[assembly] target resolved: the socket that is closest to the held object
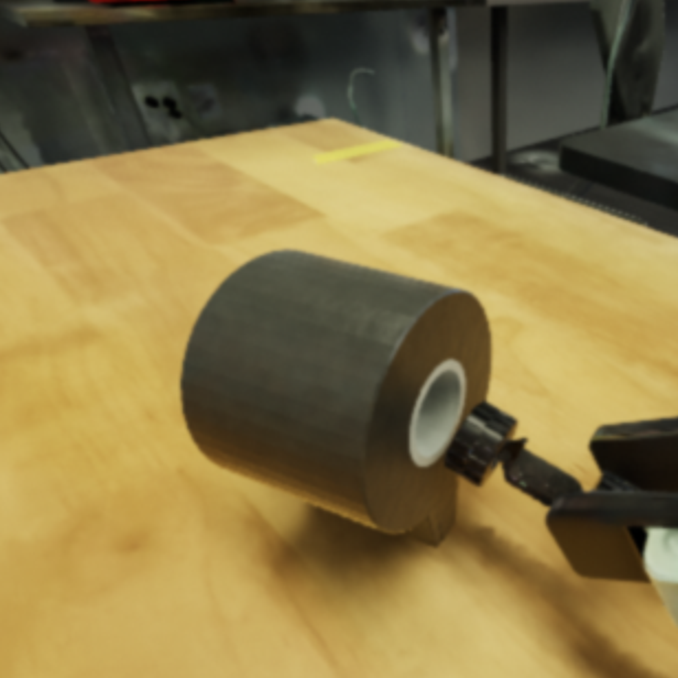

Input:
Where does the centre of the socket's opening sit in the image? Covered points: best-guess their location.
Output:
(439, 413)
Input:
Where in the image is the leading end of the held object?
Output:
(464, 433)
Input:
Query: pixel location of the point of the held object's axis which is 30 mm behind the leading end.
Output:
(560, 489)
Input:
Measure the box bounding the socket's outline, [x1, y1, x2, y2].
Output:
[415, 369, 461, 456]
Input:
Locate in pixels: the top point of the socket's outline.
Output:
(453, 370)
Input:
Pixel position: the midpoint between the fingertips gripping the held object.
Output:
(586, 496)
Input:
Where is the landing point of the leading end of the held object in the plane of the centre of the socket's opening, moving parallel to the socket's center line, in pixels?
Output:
(444, 426)
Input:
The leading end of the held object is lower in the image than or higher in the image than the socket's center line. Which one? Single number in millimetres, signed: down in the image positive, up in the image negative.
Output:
3.0
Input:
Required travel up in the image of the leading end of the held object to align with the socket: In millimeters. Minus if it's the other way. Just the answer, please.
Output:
3.0
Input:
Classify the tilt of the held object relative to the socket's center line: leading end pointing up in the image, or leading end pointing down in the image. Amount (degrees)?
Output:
up, 12°
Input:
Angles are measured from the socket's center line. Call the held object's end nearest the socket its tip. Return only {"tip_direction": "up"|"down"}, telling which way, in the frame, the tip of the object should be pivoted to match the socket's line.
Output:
{"tip_direction": "down"}
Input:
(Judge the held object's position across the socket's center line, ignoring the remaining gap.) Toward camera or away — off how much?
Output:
5.8 mm away from the camera.
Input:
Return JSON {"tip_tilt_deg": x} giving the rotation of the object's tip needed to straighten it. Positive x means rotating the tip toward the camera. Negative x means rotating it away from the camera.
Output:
{"tip_tilt_deg": -9}
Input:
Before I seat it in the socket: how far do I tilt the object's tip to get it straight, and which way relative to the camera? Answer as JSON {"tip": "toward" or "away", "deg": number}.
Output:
{"tip": "away", "deg": 9}
